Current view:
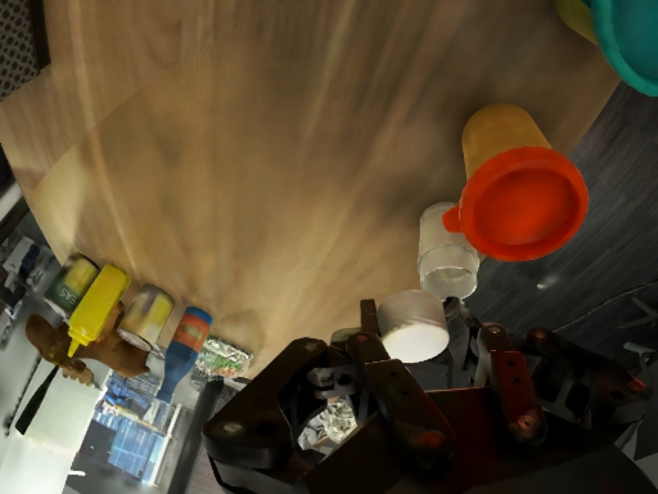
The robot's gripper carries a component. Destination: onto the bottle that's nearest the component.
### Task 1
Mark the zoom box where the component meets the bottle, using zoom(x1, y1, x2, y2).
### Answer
zoom(310, 190, 520, 400)
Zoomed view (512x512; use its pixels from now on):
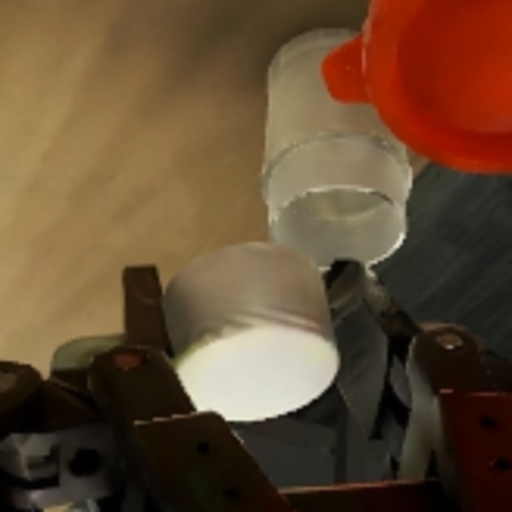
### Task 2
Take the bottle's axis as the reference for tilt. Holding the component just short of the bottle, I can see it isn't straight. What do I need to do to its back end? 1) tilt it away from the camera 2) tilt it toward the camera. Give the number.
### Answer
1
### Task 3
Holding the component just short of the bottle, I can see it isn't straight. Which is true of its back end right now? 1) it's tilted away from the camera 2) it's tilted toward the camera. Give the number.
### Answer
2
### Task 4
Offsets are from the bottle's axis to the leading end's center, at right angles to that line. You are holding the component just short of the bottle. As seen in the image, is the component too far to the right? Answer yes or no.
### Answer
No
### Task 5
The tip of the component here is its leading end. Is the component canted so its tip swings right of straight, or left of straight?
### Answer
Left
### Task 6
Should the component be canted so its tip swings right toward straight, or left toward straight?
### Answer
Right
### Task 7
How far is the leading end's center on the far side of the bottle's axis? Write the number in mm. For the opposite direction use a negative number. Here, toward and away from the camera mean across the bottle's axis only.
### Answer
1.7
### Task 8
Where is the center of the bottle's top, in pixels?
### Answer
[337, 231]
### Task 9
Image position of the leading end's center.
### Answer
[243, 297]
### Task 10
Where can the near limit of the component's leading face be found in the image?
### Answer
[239, 242]
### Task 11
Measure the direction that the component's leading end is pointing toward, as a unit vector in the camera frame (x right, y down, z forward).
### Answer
[0.03, -0.65, 0.76]
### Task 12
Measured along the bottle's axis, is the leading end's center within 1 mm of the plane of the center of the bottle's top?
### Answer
No
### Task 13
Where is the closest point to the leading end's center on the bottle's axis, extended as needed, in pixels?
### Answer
[338, 295]
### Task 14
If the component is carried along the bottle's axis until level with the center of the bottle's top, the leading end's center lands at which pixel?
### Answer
[247, 235]
